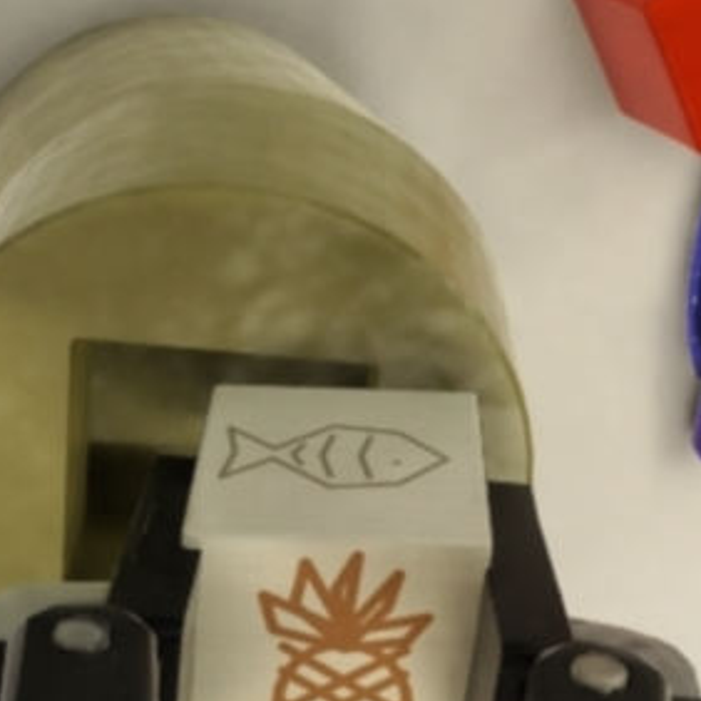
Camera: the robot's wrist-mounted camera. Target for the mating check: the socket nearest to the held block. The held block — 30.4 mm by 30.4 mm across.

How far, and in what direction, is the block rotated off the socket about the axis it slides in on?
4 degrees counterclockwise
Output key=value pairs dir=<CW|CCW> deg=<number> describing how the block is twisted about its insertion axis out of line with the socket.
dir=CCW deg=4
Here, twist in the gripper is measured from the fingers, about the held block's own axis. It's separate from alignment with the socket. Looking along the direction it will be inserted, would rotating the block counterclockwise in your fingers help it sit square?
No
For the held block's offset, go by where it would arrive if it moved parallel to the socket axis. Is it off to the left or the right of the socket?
right
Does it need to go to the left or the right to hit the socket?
left
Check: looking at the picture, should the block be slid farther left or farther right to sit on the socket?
Farther left
